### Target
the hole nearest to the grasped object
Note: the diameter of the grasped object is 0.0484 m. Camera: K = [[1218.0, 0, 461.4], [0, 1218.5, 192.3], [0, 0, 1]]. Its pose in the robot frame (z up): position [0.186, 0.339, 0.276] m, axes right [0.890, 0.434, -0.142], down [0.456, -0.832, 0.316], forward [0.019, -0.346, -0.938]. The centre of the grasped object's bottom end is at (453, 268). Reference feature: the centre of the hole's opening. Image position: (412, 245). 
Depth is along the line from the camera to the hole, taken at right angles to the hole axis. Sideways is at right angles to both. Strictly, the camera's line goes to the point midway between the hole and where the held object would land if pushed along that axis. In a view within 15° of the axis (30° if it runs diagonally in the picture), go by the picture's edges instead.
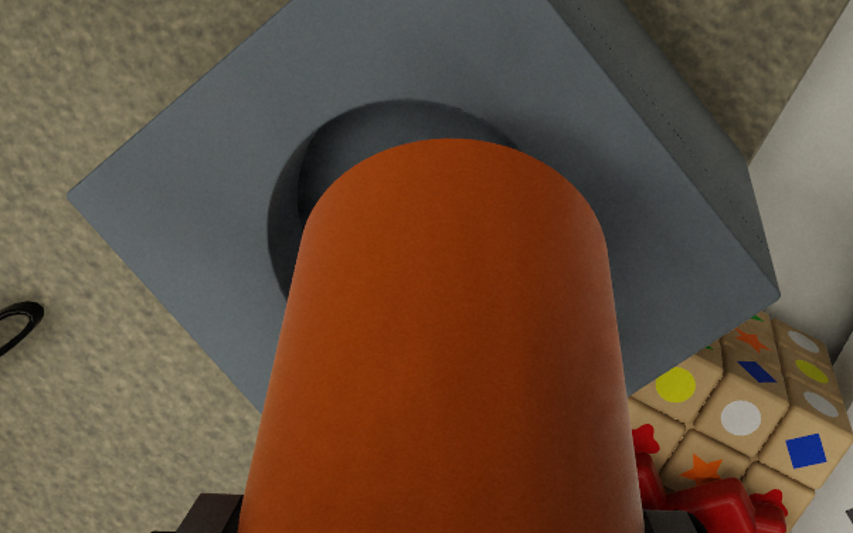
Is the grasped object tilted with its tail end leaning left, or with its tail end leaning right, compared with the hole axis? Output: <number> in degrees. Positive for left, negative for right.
-12
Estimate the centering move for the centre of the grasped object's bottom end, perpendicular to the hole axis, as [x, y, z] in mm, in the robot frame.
[-7.4, -9.0, 0.0]
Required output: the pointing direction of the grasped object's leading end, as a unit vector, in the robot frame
[-0.22, 0.18, -0.96]
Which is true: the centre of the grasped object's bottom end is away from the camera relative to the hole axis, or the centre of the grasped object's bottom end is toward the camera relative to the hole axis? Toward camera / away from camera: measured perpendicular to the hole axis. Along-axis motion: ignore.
Toward
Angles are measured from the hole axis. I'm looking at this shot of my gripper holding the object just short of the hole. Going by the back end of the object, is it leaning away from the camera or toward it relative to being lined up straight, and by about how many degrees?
Away from the camera, 11°
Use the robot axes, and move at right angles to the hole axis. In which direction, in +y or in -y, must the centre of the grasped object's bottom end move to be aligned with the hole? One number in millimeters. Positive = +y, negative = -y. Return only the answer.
-9.0
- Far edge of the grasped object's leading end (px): (397, 374)
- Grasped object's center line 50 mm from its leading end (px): (443, 512)
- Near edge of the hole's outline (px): (470, 113)
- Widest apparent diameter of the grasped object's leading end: 308 px
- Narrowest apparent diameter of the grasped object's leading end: 247 px
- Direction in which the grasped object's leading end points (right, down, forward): [0.02, -0.55, 0.84]
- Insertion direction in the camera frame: [0.14, -0.32, 0.94]
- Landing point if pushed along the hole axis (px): (471, 222)
